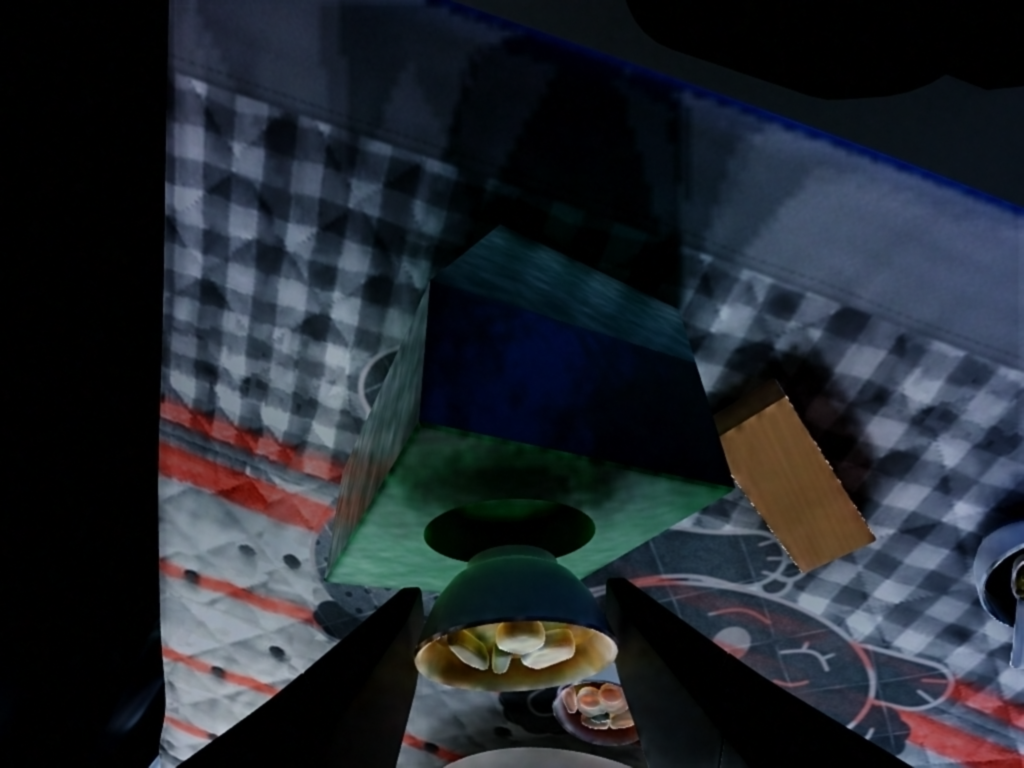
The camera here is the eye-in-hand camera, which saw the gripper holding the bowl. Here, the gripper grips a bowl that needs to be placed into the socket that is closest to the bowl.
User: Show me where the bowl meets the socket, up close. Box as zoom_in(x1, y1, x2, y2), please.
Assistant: zoom_in(380, 460, 660, 740)
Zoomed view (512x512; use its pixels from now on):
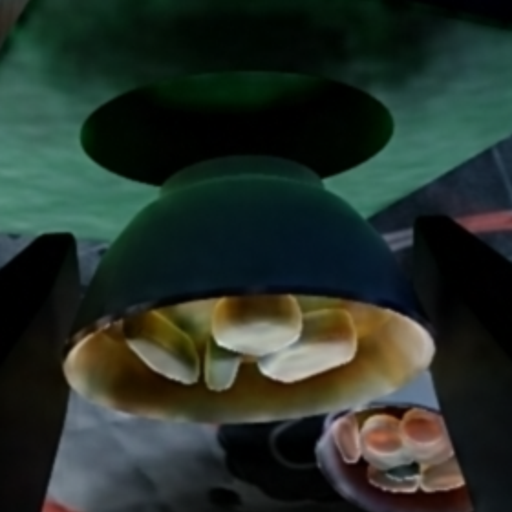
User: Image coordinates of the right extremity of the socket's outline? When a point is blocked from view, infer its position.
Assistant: (393, 132)
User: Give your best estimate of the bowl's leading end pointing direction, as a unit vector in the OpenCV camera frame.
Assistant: [-0.05, -0.71, 0.70]
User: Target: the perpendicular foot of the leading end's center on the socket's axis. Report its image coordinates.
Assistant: (239, 194)
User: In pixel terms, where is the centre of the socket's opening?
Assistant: (237, 139)
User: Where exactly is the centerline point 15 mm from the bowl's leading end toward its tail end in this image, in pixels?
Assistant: (247, 318)
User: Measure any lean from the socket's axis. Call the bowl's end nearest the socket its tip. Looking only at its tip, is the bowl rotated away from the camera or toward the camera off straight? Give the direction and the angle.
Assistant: Away from the camera, 7.7°
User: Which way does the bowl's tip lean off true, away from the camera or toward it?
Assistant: Away
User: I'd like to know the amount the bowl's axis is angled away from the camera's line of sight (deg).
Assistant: 64.0
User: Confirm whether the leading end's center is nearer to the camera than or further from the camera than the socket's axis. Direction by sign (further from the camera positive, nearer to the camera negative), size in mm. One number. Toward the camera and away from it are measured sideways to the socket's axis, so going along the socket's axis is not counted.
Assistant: 0
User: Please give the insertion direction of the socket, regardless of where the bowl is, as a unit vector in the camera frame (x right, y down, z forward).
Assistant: [-0.04, -0.80, 0.60]
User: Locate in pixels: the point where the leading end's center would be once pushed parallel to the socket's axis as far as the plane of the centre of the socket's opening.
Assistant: (239, 140)
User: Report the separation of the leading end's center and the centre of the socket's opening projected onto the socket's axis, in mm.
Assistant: 7
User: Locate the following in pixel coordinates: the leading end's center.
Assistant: (241, 196)
